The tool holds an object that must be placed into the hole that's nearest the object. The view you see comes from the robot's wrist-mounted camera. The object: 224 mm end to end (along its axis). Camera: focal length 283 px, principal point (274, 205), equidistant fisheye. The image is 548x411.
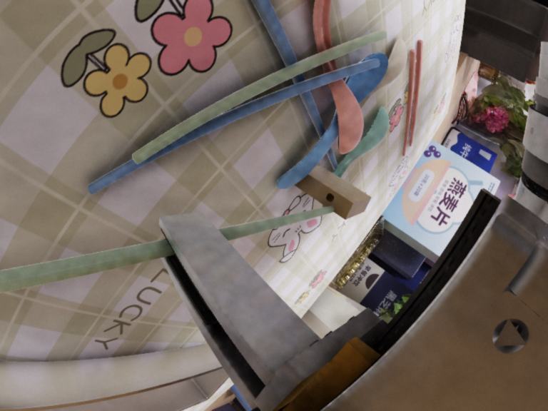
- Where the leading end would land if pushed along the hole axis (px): (333, 208)
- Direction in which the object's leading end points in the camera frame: [0.70, -0.12, 0.71]
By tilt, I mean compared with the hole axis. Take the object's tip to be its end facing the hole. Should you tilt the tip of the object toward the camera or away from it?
away
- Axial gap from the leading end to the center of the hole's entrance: 2.3 mm
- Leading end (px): (331, 209)
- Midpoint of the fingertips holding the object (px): (180, 231)
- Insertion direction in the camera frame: [0.65, -0.14, 0.75]
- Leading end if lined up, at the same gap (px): (328, 197)
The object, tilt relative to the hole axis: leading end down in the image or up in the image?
Down
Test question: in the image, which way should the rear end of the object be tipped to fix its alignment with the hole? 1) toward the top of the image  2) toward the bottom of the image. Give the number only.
2
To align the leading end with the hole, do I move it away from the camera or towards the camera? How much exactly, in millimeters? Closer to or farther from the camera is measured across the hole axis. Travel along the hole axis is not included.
Away, 0.1 mm
